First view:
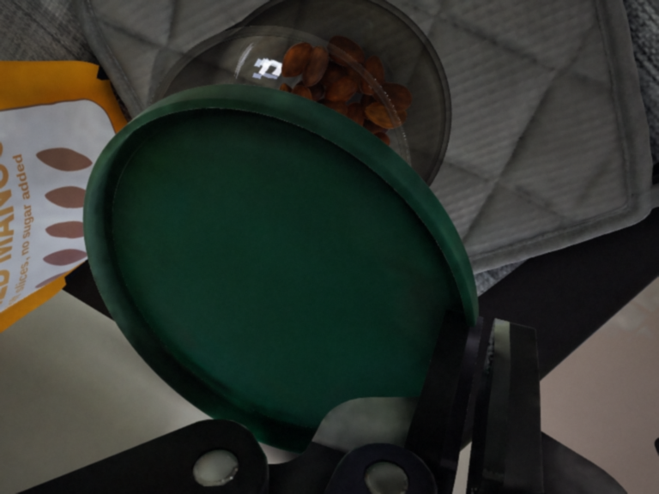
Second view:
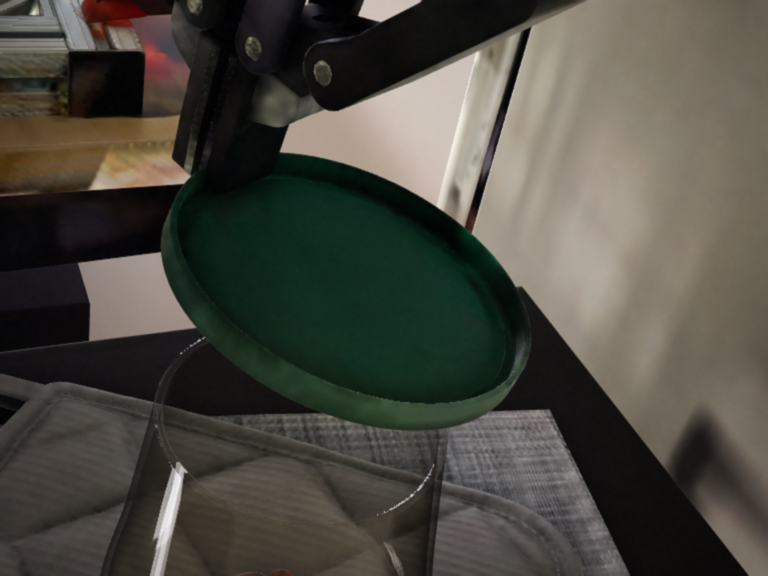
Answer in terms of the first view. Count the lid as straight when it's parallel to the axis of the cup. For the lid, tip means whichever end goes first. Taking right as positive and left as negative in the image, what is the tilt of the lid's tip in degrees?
10°
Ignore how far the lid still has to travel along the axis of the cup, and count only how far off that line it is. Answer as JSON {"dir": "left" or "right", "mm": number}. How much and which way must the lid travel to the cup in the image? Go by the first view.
{"dir": "left", "mm": 6}
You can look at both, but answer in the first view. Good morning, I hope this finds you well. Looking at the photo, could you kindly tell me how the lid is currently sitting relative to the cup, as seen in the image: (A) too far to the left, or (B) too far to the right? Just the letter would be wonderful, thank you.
B
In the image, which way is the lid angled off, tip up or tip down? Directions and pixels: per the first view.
Tip up
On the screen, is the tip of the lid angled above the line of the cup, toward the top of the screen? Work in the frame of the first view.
Yes
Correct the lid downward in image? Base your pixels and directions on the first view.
No
